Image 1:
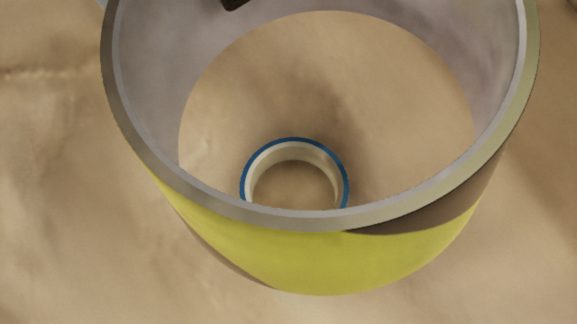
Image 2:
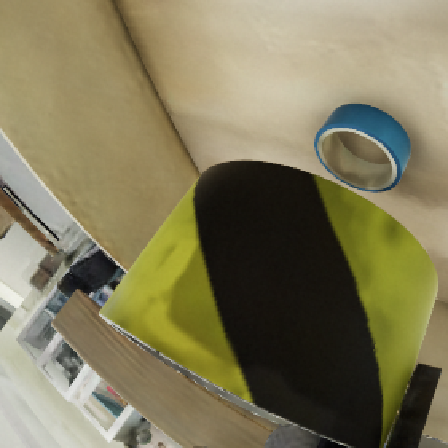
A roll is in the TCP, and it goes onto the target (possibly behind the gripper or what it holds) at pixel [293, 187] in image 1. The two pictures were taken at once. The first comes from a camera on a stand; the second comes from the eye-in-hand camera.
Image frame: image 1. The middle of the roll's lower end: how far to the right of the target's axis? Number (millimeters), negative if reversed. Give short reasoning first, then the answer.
Leading end at (323, 134), target at (293, 187)
Gap along the axis ≈ 37.2 mm
Pushed straight on, it lands at (318, 178)
Its miss has a component of 23.5 px right
Scale that way ≈ 3.18 px/mm
Offset = 23.5 / 3.18 = 7.4 mm
Answer: +7.4

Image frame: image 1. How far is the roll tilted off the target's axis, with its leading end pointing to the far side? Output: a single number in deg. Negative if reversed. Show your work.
If it were straight, the roll would be seen about 22° from end-on
It's seen about 25° from end-on
Its back end leans 25 - 22 = 3° to the far side, so its leading end points to the near side
Answer: -3

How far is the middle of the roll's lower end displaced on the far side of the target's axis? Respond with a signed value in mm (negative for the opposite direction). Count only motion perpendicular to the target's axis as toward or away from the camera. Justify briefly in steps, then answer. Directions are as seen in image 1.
Image 1: leading end at (323, 134), target at (293, 187)
Image 2: leading end at (307, 254), target at (356, 160)
Let g be the gap along the axis, d the offset away from image 1's camera, and s the offset to the right in image 1
s ≈ 7.4 mm
In image 1 it looks 14.3 mm out along the axis: 0.3 g + 0.95 d - 0.05 s = 14.3
In image 2 it looks 34.6 mm out along the axis: 0.8 g + 0.11 d + 0.59 s = 34.6
Solving: g = 37.3 mm, d = 3.7 mm
Answer: +3.7

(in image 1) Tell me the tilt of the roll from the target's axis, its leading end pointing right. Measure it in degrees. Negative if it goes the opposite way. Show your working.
Leading end at (323, 134)
50 mm back along its center line: (314, 28)
If it were straight, that would be at (335, 39)
The difference has a component of 21.4 px left
At about 5.05 px/mm, that's 21.4 / 5.05 = 4.2 mm
Its back end leans asin(4.2 / 50) = 5° that way, so its leading end points right
Answer: +5
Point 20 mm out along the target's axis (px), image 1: (294, 166)
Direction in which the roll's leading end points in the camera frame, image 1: [0.08, 0.38, 0.92]
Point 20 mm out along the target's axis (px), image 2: (331, 202)
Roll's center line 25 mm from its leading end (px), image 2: (274, 320)
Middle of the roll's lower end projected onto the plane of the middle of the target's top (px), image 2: (354, 174)

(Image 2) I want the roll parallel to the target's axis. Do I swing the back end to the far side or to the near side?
Far side

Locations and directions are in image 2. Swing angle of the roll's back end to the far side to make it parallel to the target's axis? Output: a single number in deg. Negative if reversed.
+4
